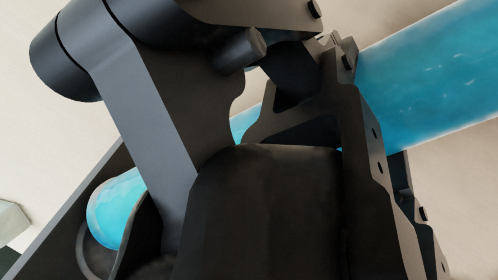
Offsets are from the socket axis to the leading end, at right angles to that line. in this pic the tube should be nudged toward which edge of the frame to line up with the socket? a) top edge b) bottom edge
b
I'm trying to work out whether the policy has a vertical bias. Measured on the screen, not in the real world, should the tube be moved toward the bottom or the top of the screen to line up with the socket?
Bottom
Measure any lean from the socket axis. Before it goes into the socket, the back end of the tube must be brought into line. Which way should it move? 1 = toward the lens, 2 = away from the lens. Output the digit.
1
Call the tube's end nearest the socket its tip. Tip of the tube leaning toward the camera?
Yes
